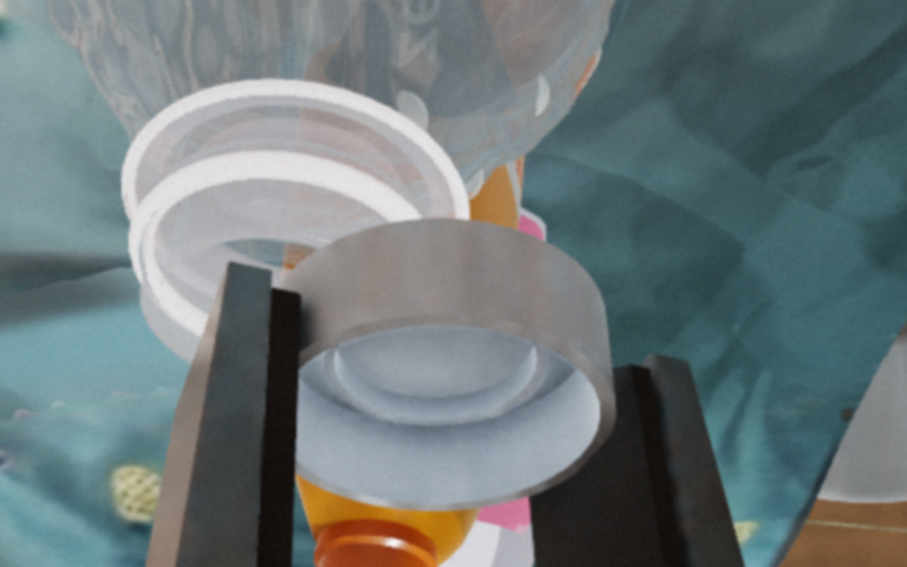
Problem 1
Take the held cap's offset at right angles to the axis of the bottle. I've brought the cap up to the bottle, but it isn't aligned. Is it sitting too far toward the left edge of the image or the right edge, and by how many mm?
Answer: The right edge, 16.5 mm
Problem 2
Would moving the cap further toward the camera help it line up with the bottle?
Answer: No
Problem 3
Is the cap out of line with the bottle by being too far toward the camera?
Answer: Yes
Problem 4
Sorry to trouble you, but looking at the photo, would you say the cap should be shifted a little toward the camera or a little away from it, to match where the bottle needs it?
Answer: away
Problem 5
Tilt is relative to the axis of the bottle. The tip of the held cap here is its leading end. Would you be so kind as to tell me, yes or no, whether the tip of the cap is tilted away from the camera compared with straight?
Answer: Yes
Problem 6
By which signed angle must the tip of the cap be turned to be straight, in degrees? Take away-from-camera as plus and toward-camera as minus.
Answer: -2°
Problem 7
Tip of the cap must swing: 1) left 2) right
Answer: 2
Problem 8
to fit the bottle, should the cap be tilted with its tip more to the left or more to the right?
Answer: right
